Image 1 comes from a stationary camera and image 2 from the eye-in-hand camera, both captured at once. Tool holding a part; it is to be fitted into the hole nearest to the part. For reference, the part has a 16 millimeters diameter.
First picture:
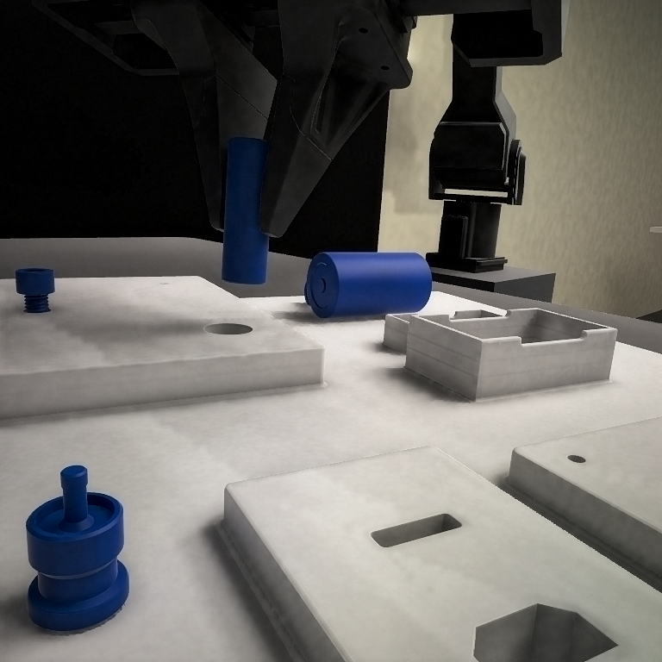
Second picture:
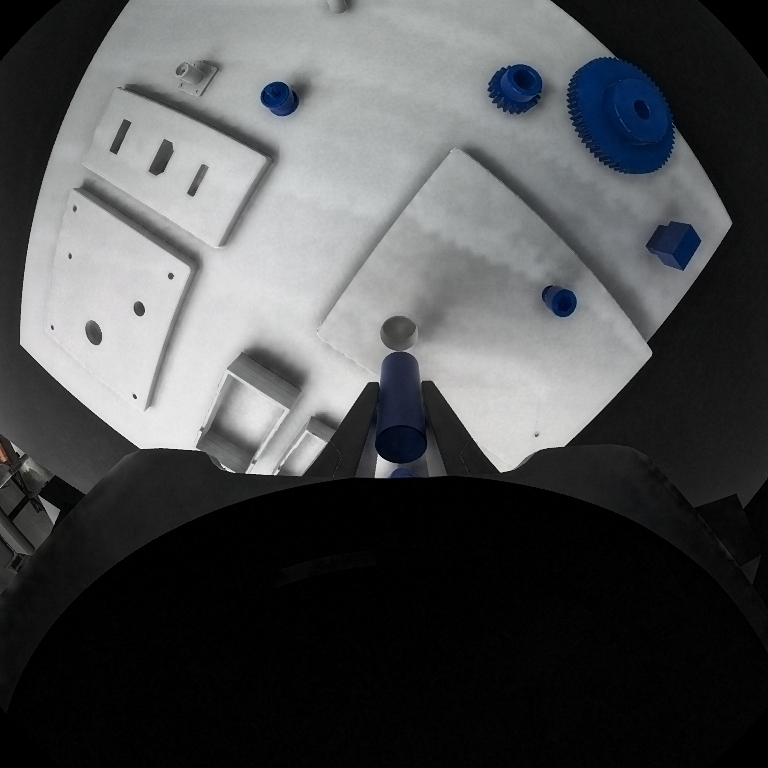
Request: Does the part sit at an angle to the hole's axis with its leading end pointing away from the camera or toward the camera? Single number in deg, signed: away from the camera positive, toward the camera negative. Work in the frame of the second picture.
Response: -4

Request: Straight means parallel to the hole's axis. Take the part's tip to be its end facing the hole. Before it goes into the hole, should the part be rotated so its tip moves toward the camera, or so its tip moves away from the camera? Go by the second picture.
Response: It should be rotated so its tip moves away from the camera.

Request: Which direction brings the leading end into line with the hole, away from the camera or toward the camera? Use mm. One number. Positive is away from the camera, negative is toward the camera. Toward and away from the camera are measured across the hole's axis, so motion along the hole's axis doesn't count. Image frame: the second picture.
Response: -9.8

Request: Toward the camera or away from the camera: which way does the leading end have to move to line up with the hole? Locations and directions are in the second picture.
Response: toward
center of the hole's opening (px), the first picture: [228, 328]
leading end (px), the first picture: [243, 281]
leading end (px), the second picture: [400, 367]
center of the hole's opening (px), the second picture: [399, 333]
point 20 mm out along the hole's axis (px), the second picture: [399, 350]
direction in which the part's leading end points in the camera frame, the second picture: [0.03, -0.53, 0.85]
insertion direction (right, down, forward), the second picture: [0.04, -0.47, 0.88]
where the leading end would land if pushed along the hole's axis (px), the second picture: [400, 353]
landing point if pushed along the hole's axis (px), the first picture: [242, 323]
